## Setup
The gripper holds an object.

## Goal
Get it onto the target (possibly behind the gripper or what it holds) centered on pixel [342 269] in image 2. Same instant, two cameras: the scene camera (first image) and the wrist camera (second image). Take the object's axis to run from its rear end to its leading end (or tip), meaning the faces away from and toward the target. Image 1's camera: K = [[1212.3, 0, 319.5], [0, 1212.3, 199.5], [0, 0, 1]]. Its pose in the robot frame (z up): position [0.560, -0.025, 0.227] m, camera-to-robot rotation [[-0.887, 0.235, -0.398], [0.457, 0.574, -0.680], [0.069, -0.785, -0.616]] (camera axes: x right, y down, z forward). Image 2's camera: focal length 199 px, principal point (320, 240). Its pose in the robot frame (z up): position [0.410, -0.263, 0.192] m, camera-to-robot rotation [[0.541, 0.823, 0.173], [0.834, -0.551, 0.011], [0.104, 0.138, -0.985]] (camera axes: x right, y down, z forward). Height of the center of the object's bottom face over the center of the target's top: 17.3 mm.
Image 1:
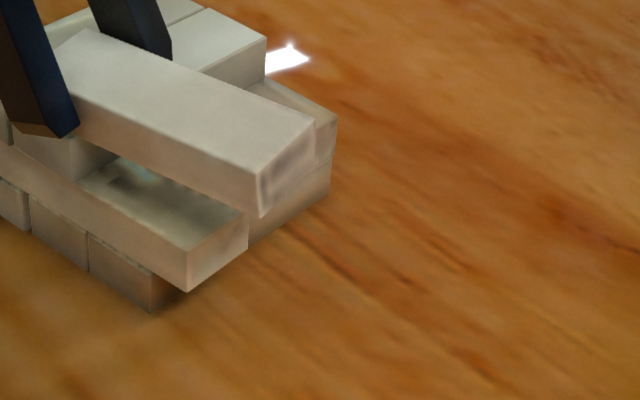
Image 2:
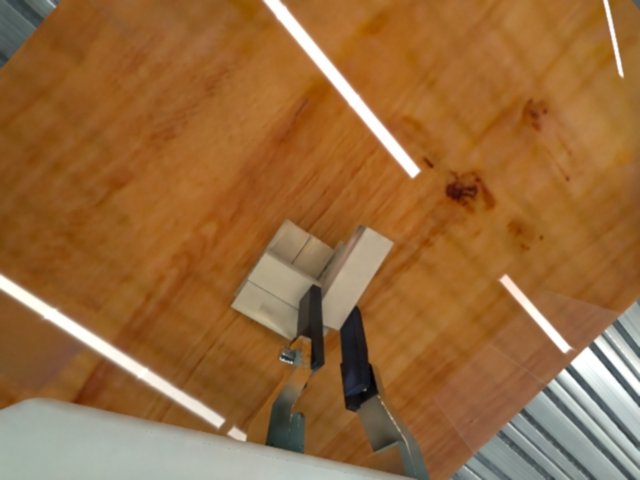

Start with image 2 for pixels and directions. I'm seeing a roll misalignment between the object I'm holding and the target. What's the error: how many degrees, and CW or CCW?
3° CCW
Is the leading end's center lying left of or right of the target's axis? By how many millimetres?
left, 1.1 mm
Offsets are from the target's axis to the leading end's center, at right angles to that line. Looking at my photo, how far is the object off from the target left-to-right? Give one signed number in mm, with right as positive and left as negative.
-1.1 mm
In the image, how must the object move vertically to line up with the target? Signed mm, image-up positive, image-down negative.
-1.9 mm
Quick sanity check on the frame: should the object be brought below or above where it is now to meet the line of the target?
Below
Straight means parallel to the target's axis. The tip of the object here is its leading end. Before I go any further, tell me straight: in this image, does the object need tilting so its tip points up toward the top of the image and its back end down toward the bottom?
No
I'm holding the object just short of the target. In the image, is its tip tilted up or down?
Up
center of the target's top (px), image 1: (163, 195)
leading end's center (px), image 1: (171, 140)
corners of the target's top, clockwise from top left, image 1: (75, 184), (142, 144), (252, 206), (187, 252)
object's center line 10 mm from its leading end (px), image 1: (166, 108)
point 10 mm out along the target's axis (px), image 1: (163, 164)
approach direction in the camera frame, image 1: [-0.07, 0.78, 0.62]
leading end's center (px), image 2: (345, 273)
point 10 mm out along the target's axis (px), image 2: (345, 272)
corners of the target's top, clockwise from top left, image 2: (343, 241), (366, 257), (341, 295), (317, 281)
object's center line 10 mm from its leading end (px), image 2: (350, 278)
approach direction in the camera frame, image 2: [-0.10, -0.14, 0.98]
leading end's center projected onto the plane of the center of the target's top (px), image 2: (341, 267)
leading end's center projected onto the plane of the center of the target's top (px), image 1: (171, 193)
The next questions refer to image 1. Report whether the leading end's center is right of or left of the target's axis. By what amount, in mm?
right, 2.1 mm
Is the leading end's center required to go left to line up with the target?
yes
